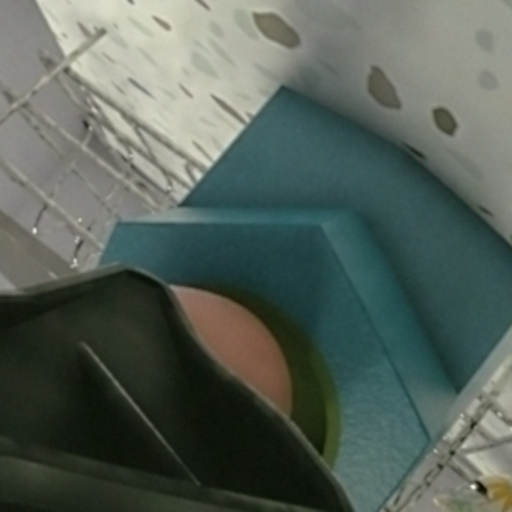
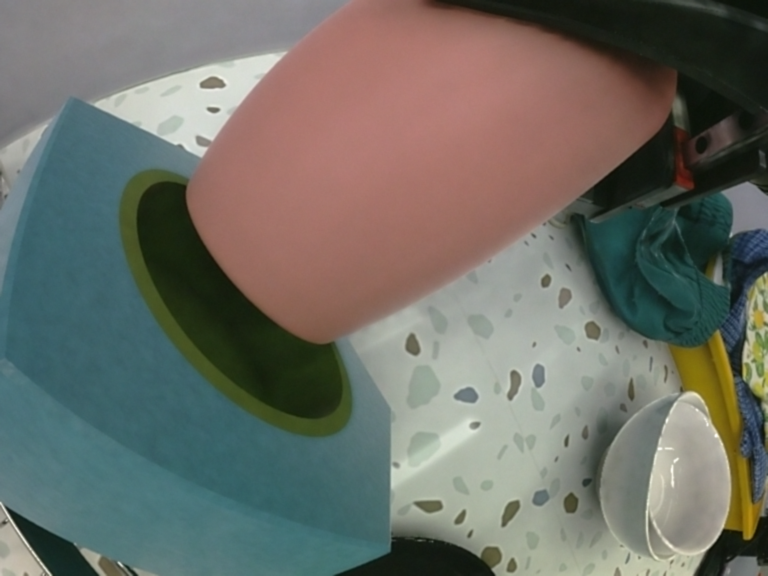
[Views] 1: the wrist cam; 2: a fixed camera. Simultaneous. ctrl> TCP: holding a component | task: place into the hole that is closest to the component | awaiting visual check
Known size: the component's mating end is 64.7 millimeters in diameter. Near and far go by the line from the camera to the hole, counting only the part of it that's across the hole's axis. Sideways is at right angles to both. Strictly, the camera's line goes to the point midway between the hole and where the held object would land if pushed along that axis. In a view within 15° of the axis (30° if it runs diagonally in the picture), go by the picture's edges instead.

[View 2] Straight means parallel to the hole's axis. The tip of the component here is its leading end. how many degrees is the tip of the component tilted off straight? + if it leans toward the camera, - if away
+2°
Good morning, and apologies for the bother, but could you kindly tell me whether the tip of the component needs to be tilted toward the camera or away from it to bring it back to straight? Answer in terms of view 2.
Away
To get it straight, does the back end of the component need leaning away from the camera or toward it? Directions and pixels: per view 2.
Toward the camera
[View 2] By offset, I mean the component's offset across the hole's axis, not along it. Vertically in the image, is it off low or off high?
High
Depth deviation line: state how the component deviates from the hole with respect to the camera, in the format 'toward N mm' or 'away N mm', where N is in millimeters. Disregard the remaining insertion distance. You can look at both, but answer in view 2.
away 7.8 mm
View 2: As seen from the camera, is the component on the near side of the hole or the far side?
far
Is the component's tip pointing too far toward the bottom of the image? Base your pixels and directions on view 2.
Yes
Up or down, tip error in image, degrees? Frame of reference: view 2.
Down 2°
